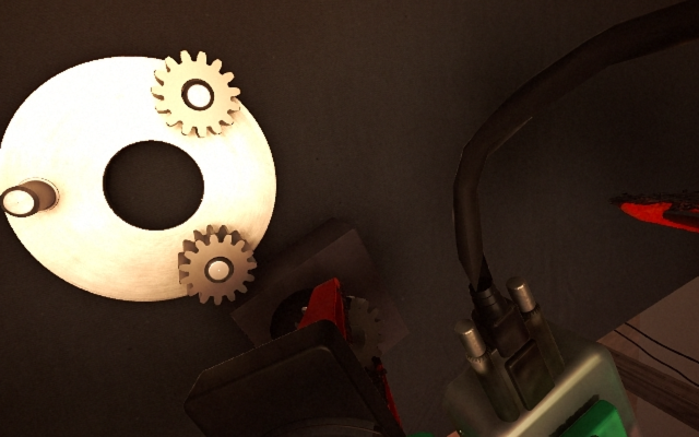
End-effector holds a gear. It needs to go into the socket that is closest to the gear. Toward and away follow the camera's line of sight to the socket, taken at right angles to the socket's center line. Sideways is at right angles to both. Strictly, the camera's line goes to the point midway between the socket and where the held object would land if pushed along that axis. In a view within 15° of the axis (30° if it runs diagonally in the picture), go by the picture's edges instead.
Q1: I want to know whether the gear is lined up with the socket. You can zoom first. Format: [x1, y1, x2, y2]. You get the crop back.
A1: [210, 220, 410, 420]
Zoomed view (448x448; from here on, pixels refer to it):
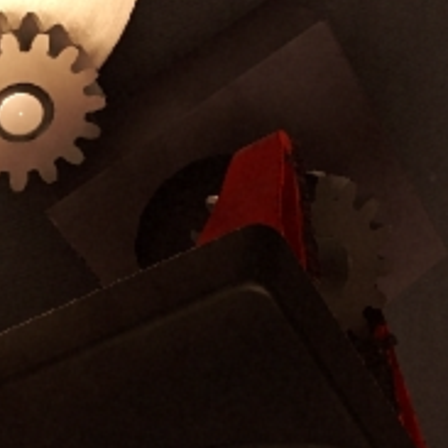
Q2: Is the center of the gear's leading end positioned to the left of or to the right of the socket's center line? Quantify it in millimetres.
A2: 6.8 mm right
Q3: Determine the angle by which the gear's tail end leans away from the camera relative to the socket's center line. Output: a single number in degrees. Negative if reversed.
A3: -5
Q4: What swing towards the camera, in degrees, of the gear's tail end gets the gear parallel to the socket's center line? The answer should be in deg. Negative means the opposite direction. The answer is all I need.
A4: -5
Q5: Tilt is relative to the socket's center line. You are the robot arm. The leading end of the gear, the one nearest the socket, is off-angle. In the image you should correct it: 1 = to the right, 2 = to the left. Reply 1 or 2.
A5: 1
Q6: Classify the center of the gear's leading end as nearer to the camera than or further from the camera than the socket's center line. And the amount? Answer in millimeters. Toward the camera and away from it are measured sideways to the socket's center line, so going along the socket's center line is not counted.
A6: 6.4 mm nearer
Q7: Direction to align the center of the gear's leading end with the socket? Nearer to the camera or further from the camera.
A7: further
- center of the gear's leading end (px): (263, 248)
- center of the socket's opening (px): (217, 232)
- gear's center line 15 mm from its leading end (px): (297, 261)
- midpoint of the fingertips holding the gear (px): (308, 228)
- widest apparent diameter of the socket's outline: 171 px
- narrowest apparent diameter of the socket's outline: 140 px
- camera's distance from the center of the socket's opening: 24.4 cm
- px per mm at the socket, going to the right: 3.7
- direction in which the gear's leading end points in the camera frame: [-0.58, 0.05, 0.82]
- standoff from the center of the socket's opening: 29.2 mm
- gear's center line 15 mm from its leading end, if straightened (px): (286, 278)
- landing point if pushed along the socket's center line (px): (225, 201)
